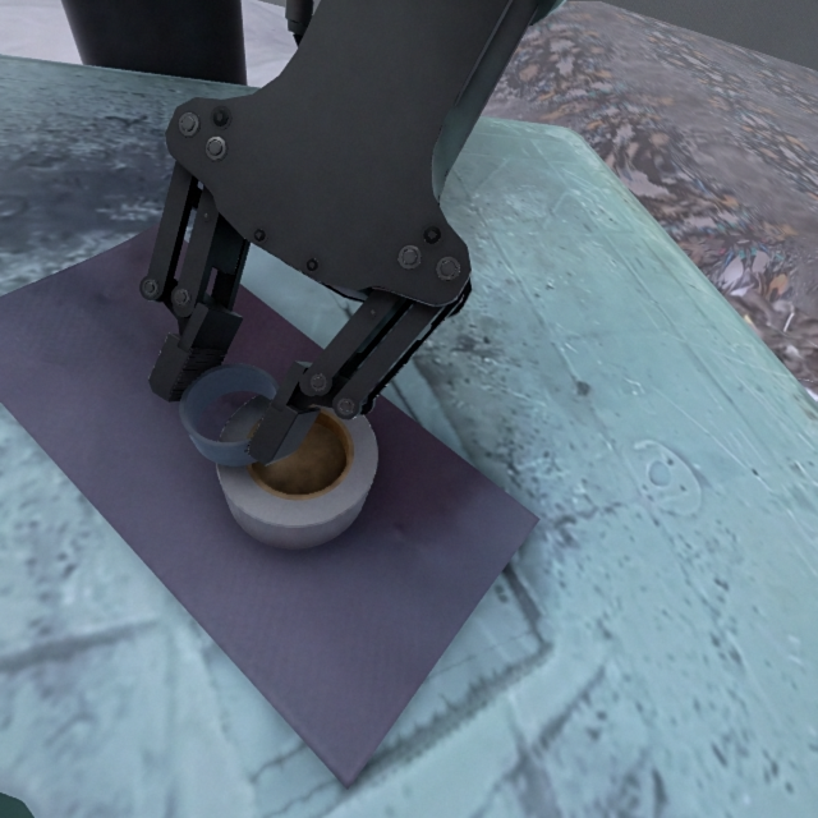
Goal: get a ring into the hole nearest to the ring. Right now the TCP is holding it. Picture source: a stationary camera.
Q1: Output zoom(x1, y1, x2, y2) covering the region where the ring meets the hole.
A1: zoom(50, 280, 470, 700)
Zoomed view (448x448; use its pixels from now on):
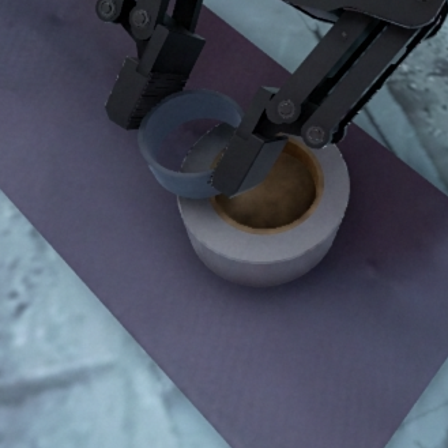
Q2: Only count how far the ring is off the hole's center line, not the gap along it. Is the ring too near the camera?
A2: No
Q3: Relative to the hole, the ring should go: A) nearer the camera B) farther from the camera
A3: A
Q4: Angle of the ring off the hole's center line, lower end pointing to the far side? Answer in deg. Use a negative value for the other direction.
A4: 3
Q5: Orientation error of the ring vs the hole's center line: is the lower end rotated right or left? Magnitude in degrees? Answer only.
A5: right, 3 degrees
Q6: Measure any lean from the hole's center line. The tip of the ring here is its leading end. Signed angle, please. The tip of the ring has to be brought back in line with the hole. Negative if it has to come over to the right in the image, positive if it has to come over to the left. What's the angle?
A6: 3°
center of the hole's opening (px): [267, 180]
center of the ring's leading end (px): [202, 154]
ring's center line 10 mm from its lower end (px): [197, 138]
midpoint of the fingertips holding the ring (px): [180, 157]
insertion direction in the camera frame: [-0.23, 0.53, 0.82]
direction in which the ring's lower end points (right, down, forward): [-0.18, 0.49, 0.85]
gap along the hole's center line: 3.1 mm
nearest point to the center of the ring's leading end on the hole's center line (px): [267, 175]
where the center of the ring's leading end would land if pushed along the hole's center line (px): [203, 158]
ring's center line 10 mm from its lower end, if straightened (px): [199, 137]
